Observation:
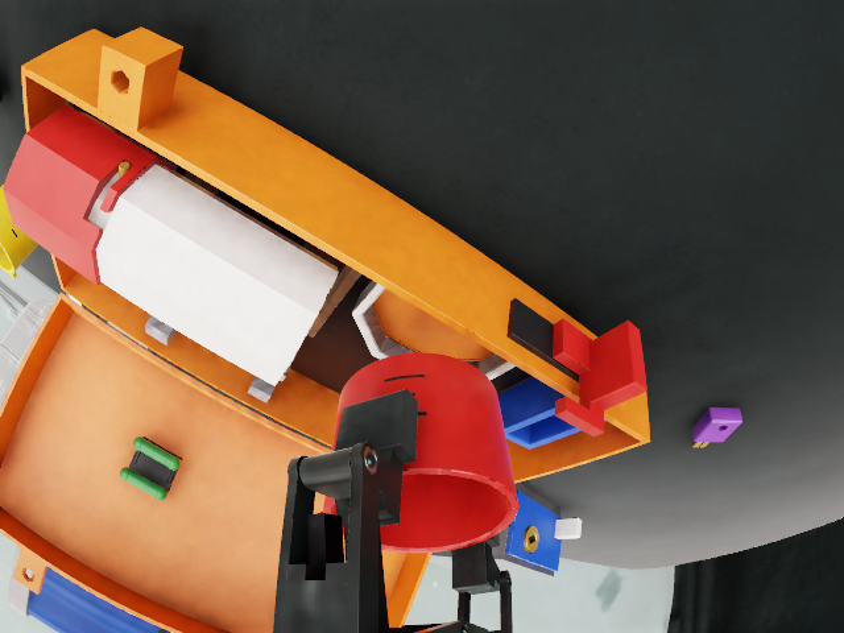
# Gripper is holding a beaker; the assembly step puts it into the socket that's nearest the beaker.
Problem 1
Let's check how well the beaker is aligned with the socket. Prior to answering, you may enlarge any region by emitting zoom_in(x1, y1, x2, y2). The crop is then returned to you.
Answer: zoom_in(230, 210, 630, 610)
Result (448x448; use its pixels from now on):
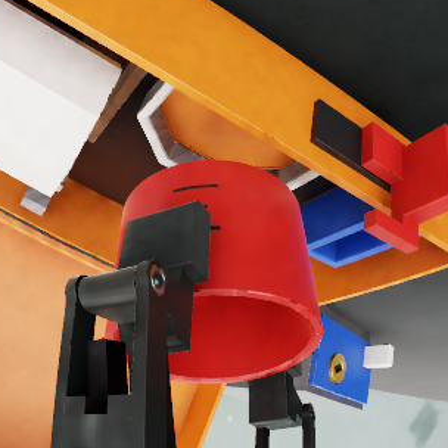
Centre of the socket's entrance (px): (233, 144)
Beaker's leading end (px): (211, 225)
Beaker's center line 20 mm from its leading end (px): (212, 277)
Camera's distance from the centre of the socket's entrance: 16.4 cm
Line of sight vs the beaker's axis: 50 degrees
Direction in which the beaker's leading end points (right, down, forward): [-0.02, -0.59, 0.80]

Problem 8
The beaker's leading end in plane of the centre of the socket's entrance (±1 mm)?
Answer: No
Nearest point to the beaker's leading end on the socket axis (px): (213, 225)
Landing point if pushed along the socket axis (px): (232, 144)

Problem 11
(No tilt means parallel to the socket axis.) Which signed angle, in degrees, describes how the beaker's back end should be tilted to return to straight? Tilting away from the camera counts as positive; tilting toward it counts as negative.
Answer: +15°

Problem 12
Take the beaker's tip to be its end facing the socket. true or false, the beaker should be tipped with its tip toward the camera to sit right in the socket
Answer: true

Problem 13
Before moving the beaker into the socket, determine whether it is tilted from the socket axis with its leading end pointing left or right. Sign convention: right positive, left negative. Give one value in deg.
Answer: -12
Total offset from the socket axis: 1 mm
